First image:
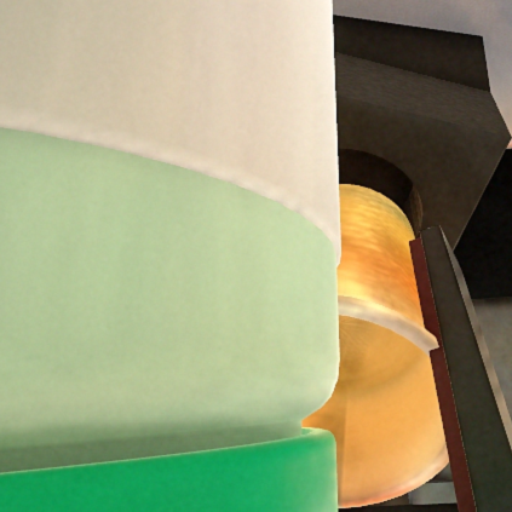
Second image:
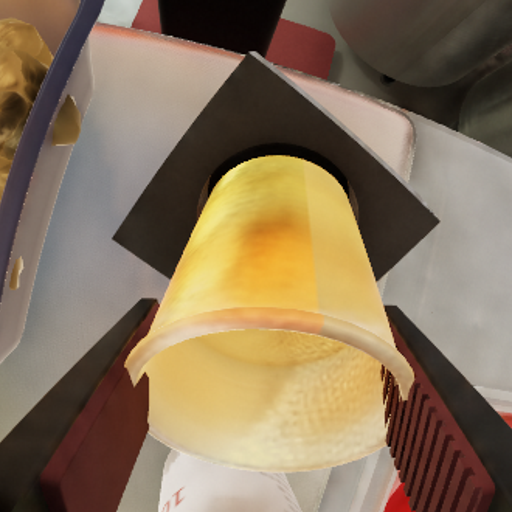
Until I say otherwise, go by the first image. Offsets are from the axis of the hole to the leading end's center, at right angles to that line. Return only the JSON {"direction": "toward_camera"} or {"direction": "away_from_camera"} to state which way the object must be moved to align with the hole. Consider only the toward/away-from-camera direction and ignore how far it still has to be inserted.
{"direction": "toward_camera"}
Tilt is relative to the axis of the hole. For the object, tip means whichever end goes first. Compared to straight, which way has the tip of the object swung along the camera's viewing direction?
Away from the camera
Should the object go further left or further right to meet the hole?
left
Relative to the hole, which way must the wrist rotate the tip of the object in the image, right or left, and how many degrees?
Left, 4 degrees
